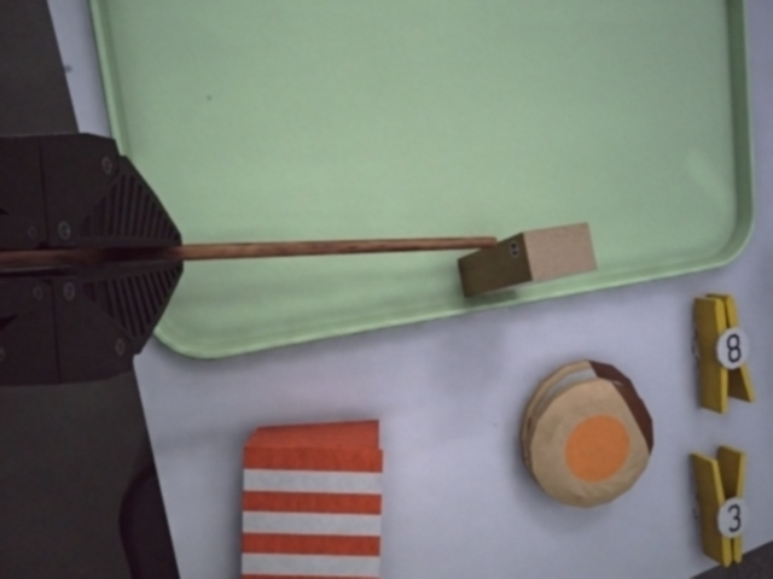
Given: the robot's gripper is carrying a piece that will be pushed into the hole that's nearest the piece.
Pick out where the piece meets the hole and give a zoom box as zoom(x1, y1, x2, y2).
zoom(430, 170, 560, 300)
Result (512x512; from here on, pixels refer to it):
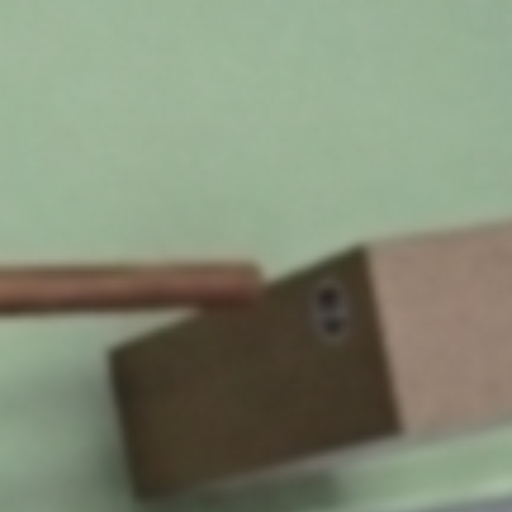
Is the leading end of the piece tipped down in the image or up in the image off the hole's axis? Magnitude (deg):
Down, 6°
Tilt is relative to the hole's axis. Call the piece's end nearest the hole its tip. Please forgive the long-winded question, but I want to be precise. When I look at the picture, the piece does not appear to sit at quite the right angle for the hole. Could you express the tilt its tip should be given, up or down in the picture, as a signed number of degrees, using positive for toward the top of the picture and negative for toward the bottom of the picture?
+6°
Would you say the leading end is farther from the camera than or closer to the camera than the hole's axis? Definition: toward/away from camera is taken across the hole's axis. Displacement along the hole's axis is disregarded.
Closer
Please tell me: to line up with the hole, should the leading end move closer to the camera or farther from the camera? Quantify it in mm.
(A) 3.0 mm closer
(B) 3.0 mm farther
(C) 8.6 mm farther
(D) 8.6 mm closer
C
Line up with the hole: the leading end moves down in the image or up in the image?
Down
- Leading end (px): (256, 283)
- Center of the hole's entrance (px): (330, 311)
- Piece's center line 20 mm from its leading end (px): (90, 289)
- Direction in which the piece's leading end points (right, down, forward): [0.95, -0.06, 0.32]
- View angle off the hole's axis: 60°
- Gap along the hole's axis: 13.7 mm
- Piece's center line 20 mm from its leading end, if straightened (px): (90, 307)
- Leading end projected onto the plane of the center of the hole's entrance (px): (365, 267)
